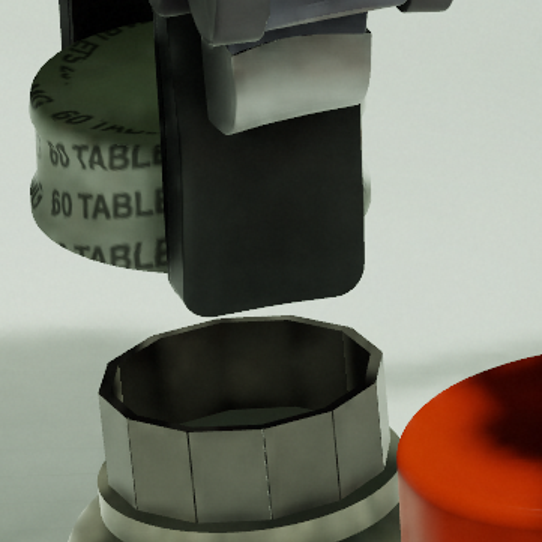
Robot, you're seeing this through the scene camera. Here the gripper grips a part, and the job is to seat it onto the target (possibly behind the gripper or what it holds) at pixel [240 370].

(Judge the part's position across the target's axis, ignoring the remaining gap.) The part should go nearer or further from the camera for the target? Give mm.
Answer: Further, 1 mm.
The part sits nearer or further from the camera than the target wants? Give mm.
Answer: Nearer, 1 mm.
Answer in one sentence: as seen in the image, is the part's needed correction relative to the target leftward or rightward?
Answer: Its needed correction is rightward.
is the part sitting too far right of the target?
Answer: no
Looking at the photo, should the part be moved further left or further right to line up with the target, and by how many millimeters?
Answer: Further right, 2 mm
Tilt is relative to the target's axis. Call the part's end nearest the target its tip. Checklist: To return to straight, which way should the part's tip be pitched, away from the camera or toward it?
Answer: The tip should be pitched 3° toward the camera.
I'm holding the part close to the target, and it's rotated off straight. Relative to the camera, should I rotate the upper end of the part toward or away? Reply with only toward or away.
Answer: away
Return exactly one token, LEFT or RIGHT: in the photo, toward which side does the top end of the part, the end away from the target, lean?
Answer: RIGHT
